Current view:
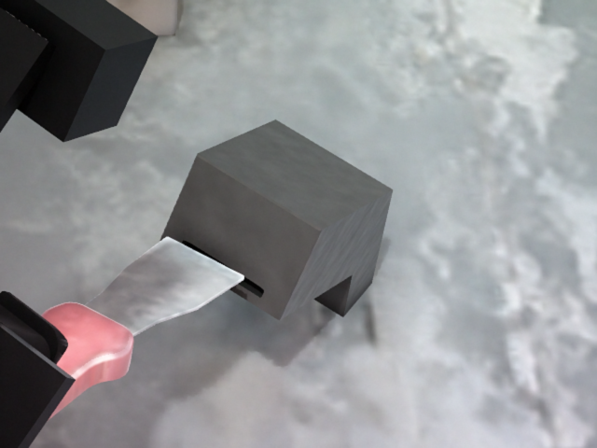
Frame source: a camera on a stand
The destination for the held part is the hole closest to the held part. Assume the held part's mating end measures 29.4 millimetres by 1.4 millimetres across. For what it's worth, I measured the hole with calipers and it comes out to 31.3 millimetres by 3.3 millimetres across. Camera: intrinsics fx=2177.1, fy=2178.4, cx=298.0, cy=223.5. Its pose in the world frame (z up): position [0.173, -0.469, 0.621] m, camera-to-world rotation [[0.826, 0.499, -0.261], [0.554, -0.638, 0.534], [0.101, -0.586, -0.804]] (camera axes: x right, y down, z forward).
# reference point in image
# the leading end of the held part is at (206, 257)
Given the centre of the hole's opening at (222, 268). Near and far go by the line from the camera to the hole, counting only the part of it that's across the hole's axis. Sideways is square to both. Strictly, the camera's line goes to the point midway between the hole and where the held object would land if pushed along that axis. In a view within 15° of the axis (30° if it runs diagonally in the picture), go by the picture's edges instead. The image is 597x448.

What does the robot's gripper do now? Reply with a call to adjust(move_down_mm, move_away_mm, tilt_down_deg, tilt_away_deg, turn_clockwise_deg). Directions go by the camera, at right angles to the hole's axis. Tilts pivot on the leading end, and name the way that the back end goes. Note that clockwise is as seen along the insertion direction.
adjust(5.4, 5.3, -4, -9, 7)

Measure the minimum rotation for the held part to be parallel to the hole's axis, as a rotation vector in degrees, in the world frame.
[-10, 1, 1]

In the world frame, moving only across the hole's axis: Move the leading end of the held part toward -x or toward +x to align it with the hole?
+x

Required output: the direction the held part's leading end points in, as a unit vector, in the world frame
[0.02, 0.92, -0.38]

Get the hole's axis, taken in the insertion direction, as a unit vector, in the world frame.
[0.00, 0.85, -0.53]
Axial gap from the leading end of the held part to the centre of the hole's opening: 14.1 mm
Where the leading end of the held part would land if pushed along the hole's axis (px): (226, 246)
